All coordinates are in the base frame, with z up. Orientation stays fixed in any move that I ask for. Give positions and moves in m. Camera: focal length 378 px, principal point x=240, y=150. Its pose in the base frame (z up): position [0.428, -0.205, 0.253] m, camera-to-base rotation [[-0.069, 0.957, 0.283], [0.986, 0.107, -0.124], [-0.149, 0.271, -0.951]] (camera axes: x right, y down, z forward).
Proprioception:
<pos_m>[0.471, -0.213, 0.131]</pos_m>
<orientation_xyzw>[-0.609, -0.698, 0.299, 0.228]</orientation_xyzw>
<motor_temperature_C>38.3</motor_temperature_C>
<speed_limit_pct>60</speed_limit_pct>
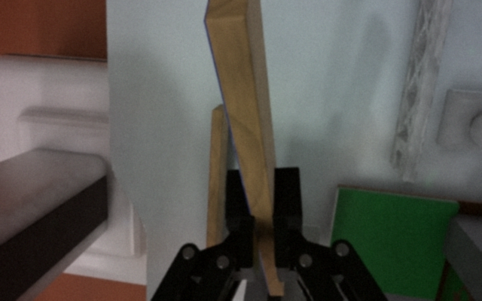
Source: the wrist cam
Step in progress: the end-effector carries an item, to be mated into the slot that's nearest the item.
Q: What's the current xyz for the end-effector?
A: [0.471, -0.213, 0.131]
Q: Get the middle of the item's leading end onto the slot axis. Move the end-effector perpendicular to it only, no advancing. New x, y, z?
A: [0.471, -0.213, 0.131]
